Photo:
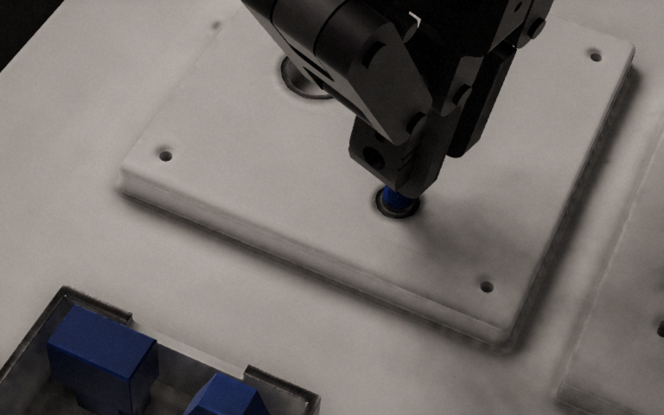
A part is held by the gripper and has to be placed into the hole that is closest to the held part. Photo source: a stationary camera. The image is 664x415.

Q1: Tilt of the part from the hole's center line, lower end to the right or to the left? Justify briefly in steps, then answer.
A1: Lower end at (398, 197)
10 mm back along its center line: (405, 174)
If it were straight, that would be at (402, 172)
The difference has a component of 3.3 px to the right
At about 3.98 px/mm, that's 3.3 / 3.98 = 0.8 mm
Its rear end leans asin(0.8 / 10) = 5° that way, so its lower end points to the left
=> left

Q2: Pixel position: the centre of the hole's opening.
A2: (397, 201)

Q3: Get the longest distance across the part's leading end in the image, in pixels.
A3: 32 px

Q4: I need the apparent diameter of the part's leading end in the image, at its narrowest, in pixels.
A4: 25 px

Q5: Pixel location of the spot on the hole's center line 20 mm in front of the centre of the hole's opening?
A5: (406, 150)

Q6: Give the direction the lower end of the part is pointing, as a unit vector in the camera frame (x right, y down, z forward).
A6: [-0.14, 0.56, 0.81]

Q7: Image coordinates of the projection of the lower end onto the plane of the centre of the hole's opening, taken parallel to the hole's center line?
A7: (397, 199)
